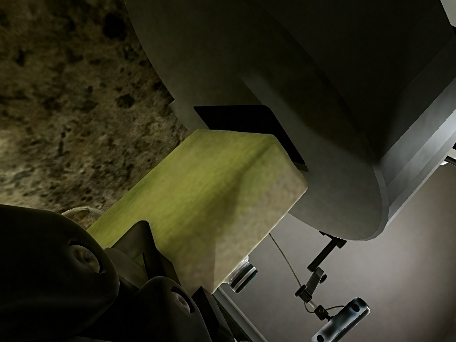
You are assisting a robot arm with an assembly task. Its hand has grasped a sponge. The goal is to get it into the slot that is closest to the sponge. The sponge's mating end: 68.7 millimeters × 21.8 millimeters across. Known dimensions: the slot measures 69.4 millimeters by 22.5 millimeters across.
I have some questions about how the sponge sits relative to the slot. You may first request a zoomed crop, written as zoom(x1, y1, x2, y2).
zoom(120, 30, 400, 310)
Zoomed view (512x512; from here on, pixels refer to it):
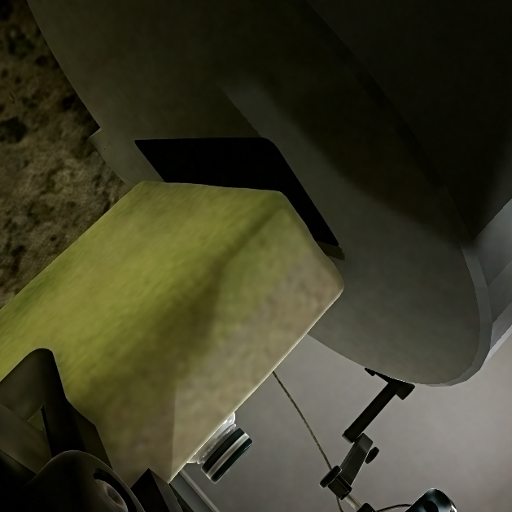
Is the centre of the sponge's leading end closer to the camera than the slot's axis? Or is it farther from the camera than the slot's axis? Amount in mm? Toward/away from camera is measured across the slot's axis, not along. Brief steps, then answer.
Leading end at (223, 216), slot at (211, 180)
Gap along the axis ≈ 3.0 mm
Pushed straight in, it lands at (233, 207)
Its miss has a component of 2.2 px farther from the camera
Scale that way ≈ 1.33 px/mm
Offset = 2.2 / 1.33 = 1.7 mm
So: Farther, 1.7 mm
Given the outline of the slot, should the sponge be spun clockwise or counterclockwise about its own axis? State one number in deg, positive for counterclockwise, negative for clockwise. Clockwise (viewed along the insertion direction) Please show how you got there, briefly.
Across its leading end, its midline runs from (195, 179) to (250, 251)
Matched to the slot, that would run from (195, 179) to (249, 251)
So it's rolled about 1° counterclockwise
So: -1
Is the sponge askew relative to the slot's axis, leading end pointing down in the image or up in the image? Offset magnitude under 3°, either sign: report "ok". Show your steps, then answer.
Leading end at (223, 216)
30 mm back along its center line: (123, 314)
If it were straight, that would be at (122, 313)
The difference has a component of 1.5 px down in the image
At about 4.83 px/mm, that's 1.5 / 4.83 = 0.3 mm
Its tail end leans asin(0.3 / 30) = 1° that way, so its leading end points up in the image
So: ok
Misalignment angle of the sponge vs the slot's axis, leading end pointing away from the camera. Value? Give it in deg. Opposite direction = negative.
2
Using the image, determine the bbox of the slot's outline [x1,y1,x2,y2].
[131, 136, 341, 247]
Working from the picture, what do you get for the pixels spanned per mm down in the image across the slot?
4.7
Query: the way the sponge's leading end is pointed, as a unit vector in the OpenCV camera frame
[0.70, -0.69, 0.20]
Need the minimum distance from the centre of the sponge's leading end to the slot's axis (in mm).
7.7 mm
